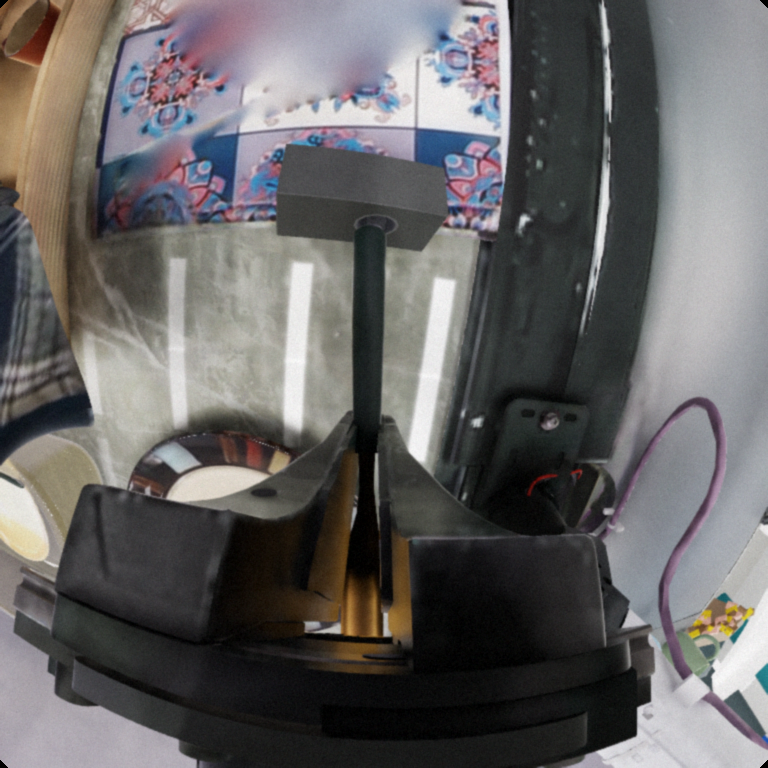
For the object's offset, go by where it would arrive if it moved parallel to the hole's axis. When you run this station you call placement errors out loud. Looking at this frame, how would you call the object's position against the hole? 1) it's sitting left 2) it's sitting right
1
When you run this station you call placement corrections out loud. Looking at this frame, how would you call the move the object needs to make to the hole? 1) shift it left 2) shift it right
2
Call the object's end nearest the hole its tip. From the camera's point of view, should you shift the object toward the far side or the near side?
The far side
